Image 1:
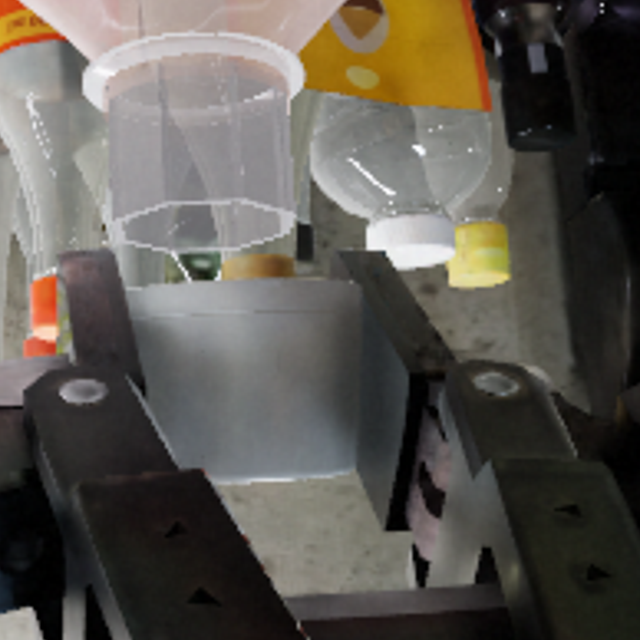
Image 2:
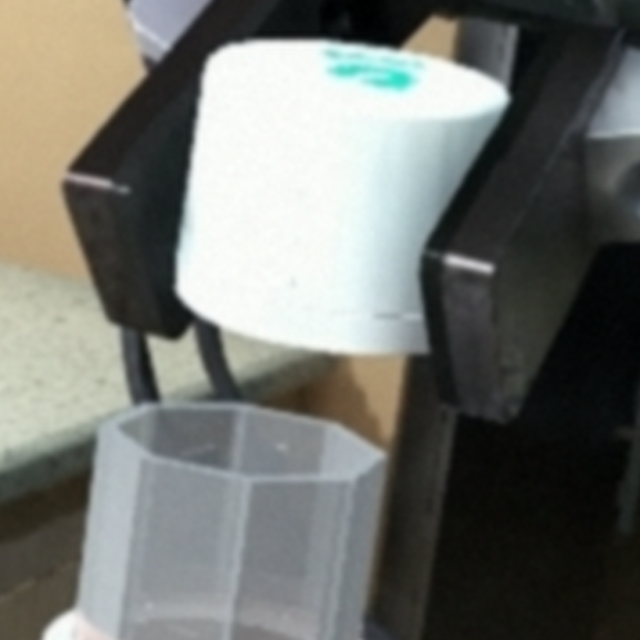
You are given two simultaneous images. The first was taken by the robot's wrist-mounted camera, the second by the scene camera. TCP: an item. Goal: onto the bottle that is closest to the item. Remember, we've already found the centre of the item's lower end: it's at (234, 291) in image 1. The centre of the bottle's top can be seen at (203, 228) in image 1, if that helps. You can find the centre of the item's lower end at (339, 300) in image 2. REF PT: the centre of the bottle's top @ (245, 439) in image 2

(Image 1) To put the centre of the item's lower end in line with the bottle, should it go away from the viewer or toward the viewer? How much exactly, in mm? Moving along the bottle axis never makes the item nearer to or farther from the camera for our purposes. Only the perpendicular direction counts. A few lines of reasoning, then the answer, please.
Image 1: leading end at (234, 291), bottle at (203, 228)
Image 2: leading end at (339, 300), bottle at (245, 439)
Let g be the gap along the axis, d the offset away from image 1's camera, and s the offset to the right in image 1
s ≈ 3.8 mm
In image 1 it looks 8.3 mm out along the axis: 0.96 g + 0.28 d = 8.3
In image 2 it looks 15.1 mm out along the axis: 0.96 g - 0.25 d - 0.07 s = 15.1
Solving: g = 12.5 mm, d = -13.3 mm
Final answer: 13.3 mm away

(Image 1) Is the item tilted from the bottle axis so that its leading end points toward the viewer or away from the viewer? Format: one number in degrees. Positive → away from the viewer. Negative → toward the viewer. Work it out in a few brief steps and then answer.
If it were straight, the item would be seen about 77° from end-on
It's seen about 84° from end-on
Its rear end leans 84 - 77 = 7° away from the viewer, so its leading end points toward the viewer
Final answer: -7

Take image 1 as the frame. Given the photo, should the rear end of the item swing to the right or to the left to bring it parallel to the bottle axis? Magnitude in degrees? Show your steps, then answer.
Leading end at (234, 291)
20 mm back along its center line: (240, 449)
If it were straight, that would be at (241, 448)
The difference has a component of 1.1 px to the left
At about 7.94 px/mm, that's 1.1 / 7.94 = 0.1 mm
Its rear end leans asin(0.1 / 20) = 0° that way
Final answer: 0°
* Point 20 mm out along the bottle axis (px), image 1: (209, 369)
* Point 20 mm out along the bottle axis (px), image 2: (274, 235)
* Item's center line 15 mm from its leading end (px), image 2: (354, 156)
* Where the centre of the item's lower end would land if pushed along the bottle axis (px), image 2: (322, 418)
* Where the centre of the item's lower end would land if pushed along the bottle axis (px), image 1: (229, 198)

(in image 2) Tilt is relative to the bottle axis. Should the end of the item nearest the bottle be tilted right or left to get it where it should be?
left
